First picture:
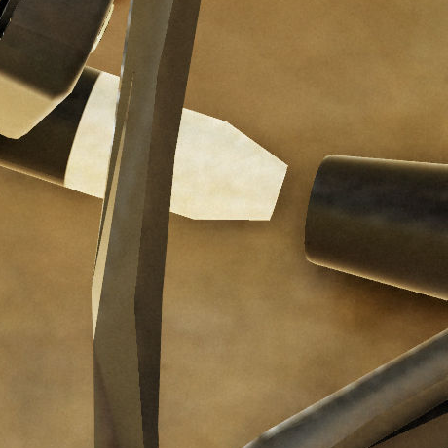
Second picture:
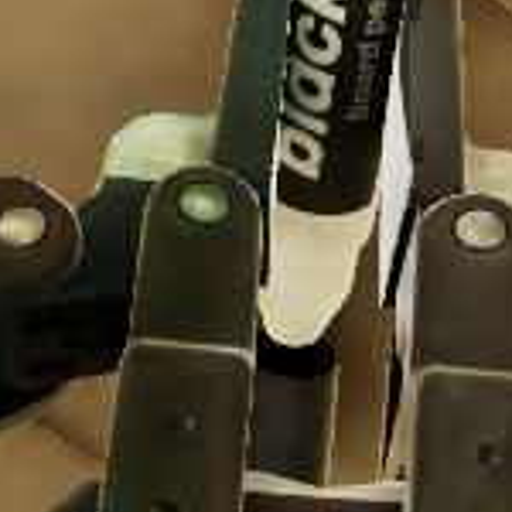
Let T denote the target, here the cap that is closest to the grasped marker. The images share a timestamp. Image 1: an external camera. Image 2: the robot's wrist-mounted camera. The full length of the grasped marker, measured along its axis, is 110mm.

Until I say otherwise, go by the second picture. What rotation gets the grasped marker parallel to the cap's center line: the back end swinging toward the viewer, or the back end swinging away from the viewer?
Away
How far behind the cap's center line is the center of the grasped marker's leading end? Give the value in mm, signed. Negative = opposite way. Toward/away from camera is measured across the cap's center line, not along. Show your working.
The second picture: leading end at (292, 328), cap at (288, 355)
The first picture: leading end at (278, 192), cap at (320, 208)
Let g be the gap along the axis, d the offset away from the second picture's camera, and s the offset to the right in the second picture
s ≈ 0.0 mm
In the second picture it looks 4.1 mm out along the axis: 0.88 g + 0.48 d = 4.1
In the first picture it looks 6.0 mm out along the axis: 0.98 g - 0.16 d - 0.11 s = 6.0
Solving: g = 5.8 mm, d = -2.1 mm
=> -2.1
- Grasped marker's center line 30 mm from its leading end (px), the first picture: (75, 126)
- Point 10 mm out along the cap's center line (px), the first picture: (250, 196)
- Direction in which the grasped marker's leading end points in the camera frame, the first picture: [0.94, 0.31, -0.17]
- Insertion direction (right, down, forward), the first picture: [0.92, 0.17, -0.36]
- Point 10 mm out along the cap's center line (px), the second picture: (298, 298)
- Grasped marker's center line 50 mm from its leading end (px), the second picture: (340, 47)
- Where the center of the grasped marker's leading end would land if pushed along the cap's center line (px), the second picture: (287, 361)
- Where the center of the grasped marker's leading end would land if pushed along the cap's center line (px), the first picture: (319, 200)
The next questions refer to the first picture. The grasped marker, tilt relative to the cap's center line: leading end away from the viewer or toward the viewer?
Away
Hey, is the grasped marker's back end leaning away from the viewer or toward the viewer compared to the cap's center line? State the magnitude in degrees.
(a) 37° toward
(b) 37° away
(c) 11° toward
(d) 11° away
c
